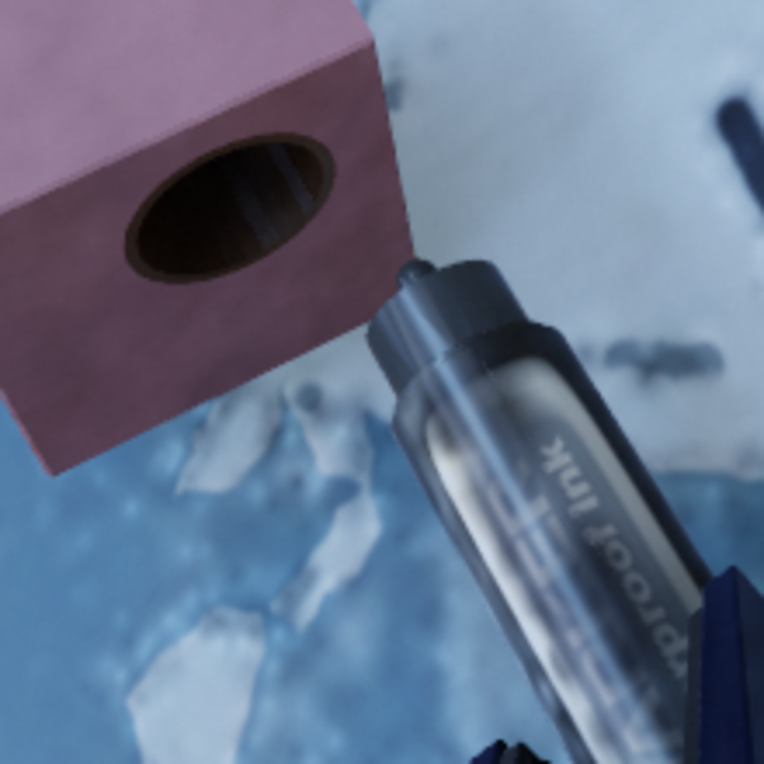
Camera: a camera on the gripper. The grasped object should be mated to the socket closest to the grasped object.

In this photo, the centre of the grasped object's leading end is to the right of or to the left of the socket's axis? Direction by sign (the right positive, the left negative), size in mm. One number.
+13.7

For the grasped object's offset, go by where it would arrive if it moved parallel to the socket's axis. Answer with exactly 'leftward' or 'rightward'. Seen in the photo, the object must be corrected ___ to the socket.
leftward

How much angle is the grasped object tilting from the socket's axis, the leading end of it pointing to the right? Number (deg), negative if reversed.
0

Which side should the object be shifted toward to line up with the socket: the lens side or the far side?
the lens side

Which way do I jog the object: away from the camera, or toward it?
toward

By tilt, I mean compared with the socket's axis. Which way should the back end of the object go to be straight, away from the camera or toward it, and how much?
Toward the camera, 2 degrees.
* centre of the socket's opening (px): [231, 210]
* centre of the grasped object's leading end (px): [408, 263]
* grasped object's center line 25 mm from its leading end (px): [521, 457]
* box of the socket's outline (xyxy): [137, 142, 322, 275]
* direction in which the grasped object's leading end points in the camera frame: [-0.47, -0.74, 0.48]
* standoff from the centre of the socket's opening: 13.7 mm
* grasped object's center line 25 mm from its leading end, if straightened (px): [518, 454]
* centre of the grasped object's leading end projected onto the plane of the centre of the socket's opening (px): [353, 167]
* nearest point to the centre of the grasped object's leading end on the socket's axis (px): [284, 309]
